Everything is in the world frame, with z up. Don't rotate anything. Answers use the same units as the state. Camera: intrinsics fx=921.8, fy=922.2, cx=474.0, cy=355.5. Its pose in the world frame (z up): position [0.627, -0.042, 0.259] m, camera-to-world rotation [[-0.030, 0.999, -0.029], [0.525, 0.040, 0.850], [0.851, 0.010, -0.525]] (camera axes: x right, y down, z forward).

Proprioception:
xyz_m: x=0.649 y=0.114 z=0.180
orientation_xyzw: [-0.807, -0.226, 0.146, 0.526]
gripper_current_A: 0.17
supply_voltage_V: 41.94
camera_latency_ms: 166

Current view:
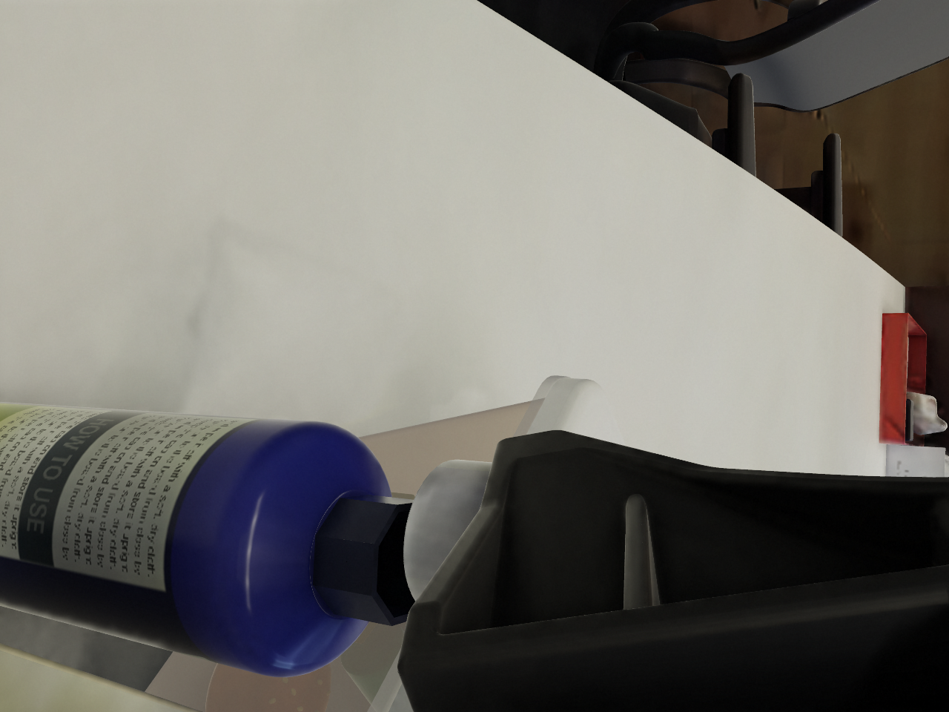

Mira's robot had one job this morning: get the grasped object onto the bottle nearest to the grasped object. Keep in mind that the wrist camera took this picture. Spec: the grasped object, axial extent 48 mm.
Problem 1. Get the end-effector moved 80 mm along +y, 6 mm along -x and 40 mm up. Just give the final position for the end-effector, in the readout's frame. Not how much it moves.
x=0.643 y=0.194 z=0.220
